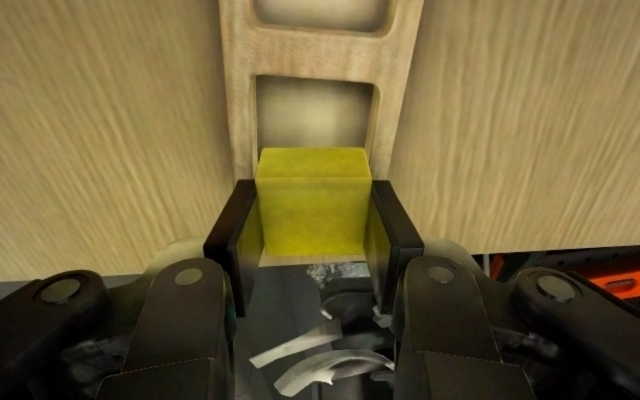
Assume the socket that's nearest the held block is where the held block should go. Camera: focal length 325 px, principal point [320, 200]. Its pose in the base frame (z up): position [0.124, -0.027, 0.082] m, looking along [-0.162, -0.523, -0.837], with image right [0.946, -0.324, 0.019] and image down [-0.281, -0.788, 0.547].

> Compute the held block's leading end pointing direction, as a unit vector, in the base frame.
[0.03, 0.10, -0.99]
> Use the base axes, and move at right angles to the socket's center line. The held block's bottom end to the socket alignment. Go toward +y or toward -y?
+y
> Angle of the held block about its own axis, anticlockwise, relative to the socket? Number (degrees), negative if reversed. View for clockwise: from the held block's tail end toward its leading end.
4
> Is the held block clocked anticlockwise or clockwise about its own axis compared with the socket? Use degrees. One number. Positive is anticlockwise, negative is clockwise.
4
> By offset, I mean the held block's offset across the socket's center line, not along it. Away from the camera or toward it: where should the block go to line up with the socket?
Toward it
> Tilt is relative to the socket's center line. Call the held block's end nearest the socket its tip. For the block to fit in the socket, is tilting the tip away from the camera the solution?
Yes
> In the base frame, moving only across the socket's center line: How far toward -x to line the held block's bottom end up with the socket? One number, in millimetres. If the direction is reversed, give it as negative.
-4.4
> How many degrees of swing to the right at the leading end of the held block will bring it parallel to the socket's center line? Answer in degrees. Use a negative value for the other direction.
0
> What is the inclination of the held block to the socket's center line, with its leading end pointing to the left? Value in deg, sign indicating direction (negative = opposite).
0
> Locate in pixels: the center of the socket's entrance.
[312, 140]
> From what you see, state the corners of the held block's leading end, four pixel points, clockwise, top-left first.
[261, 146], [364, 145], [356, 220], [270, 220]
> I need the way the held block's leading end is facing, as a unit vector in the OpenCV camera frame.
[-0.02, -0.63, 0.78]
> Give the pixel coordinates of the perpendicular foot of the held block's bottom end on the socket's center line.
[312, 147]
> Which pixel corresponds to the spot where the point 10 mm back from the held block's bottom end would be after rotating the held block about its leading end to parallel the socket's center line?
[313, 203]
